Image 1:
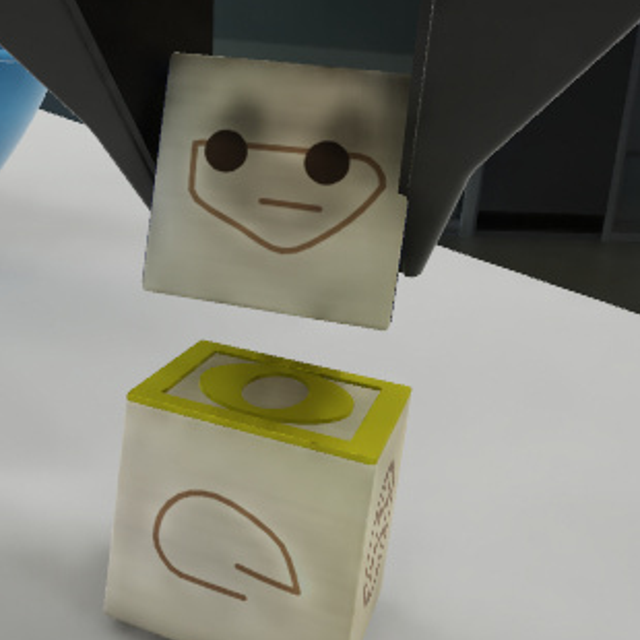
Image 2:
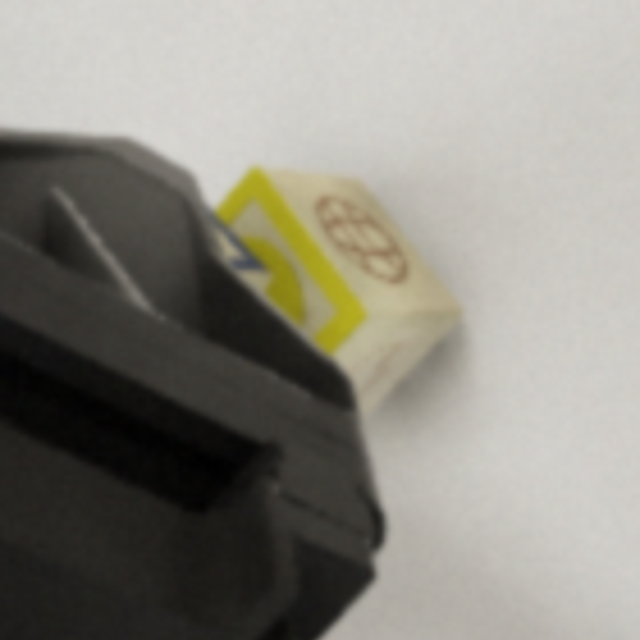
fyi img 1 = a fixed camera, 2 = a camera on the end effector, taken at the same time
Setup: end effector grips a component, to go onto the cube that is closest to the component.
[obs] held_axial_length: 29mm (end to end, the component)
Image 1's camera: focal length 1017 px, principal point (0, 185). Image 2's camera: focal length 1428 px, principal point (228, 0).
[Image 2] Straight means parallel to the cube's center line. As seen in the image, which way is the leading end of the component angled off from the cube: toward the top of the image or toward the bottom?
bottom
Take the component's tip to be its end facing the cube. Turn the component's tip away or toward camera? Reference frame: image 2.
away
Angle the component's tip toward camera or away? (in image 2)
away
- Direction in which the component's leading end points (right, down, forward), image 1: [-0.11, 0.99, 0.09]
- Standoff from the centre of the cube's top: 10.9 mm
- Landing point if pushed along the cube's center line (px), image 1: (259, 371)
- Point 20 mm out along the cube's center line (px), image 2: (158, 305)
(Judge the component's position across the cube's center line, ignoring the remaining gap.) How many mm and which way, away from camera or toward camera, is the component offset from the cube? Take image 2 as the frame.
6.4 mm away from the camera.
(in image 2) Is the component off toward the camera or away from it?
away
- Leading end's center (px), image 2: (166, 291)
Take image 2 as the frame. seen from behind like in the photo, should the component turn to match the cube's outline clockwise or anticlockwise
clockwise
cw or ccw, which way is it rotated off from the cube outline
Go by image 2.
ccw
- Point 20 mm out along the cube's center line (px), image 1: (295, 235)
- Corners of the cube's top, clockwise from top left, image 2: (253, 162), (366, 314), (240, 450), (141, 294)
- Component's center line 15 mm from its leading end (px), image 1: (284, 179)
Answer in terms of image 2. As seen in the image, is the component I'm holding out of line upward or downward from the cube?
upward
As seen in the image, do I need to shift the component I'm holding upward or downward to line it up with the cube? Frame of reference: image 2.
downward
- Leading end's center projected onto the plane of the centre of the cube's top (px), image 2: (212, 291)
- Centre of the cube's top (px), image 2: (247, 304)
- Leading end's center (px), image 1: (269, 292)
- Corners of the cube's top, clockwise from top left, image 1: (123, 392), (200, 338), (414, 386), (377, 459)
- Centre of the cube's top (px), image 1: (275, 389)
